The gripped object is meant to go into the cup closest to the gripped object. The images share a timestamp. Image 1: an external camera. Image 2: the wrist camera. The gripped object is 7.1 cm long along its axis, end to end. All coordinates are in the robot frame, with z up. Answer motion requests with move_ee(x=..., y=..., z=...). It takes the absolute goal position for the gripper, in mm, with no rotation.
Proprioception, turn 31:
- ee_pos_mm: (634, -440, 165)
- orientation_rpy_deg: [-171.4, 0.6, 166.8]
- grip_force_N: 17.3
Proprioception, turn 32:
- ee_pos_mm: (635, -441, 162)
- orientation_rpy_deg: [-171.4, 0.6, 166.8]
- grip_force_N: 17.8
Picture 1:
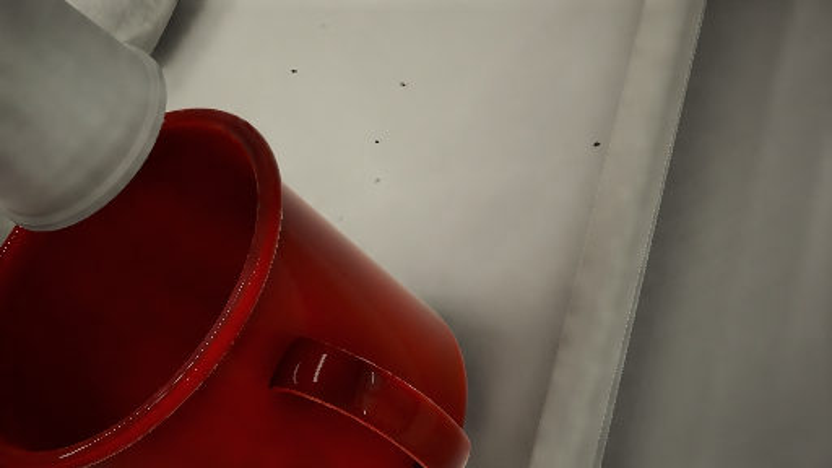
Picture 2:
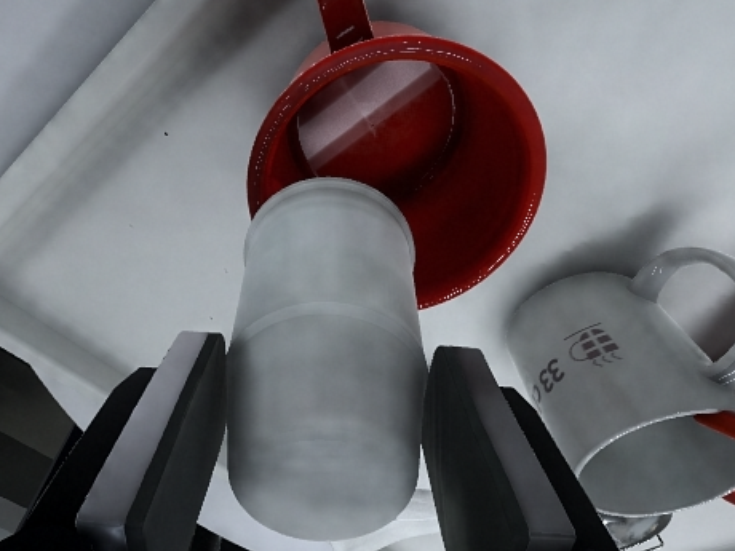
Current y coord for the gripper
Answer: -441 mm
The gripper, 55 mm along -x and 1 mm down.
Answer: move_ee(x=580, y=-441, z=161)
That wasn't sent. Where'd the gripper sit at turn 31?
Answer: (634, -440, 165)
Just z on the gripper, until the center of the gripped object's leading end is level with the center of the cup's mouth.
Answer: move_ee(x=635, y=-441, z=136)
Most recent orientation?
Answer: [-171.4, 0.6, 166.8]
